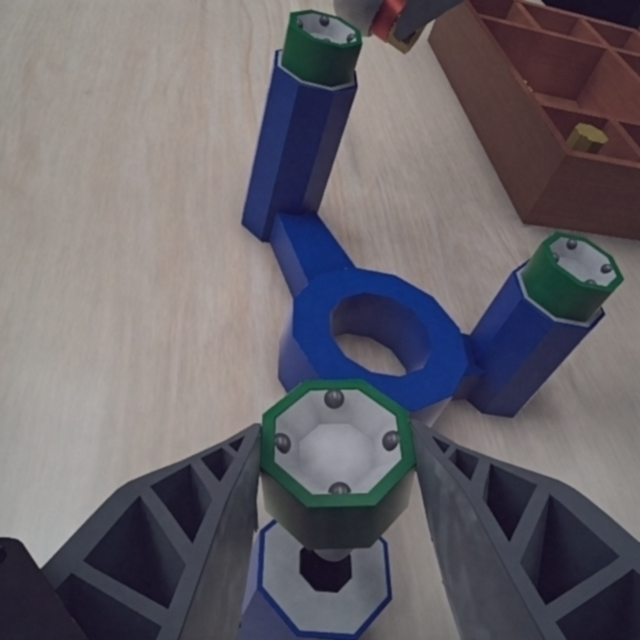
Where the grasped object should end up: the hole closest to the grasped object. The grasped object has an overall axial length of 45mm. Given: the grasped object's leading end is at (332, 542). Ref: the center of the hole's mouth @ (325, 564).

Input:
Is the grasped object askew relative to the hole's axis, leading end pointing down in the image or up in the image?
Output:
Down
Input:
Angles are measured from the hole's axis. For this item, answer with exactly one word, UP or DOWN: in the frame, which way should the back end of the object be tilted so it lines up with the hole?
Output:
DOWN
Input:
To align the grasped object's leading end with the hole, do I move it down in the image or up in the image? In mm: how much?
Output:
0.6 mm down
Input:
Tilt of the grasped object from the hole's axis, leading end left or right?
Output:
Right
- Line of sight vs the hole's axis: 26°
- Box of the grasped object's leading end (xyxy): [311, 523, 353, 563]
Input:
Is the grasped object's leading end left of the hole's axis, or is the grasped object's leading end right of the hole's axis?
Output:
Left
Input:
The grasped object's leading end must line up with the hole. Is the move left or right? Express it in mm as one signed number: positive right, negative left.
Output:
1.5
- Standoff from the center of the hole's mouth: 12.3 mm
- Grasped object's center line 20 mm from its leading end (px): (334, 501)
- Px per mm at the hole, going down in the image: 3.8
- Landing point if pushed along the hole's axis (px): (320, 561)
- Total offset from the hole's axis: 1.6 mm
